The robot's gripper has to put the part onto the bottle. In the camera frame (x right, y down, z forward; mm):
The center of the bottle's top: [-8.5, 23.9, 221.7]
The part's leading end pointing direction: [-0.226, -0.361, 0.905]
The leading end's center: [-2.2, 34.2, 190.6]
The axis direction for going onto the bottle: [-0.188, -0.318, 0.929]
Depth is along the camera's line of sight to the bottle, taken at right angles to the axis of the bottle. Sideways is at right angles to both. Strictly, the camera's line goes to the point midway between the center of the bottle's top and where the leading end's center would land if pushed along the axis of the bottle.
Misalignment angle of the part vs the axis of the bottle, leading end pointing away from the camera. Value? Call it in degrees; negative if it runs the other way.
-3
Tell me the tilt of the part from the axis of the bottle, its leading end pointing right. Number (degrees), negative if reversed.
-1
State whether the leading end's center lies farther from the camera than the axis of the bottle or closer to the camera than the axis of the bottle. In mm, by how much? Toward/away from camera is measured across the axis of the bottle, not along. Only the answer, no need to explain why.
0 mm
